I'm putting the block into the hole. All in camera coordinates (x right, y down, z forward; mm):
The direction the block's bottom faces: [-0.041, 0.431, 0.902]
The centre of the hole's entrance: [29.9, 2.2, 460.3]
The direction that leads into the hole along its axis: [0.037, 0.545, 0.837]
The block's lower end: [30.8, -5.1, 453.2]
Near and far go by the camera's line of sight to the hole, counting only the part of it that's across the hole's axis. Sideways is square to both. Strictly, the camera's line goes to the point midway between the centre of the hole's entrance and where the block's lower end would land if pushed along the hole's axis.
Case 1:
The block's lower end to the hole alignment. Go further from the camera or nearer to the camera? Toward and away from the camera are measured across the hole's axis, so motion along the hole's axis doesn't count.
Nearer
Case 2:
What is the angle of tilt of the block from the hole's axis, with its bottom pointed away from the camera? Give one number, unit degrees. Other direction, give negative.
7
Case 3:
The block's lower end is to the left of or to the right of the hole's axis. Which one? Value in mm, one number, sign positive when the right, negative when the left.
1
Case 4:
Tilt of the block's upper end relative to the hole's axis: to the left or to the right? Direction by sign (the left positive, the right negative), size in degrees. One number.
-5
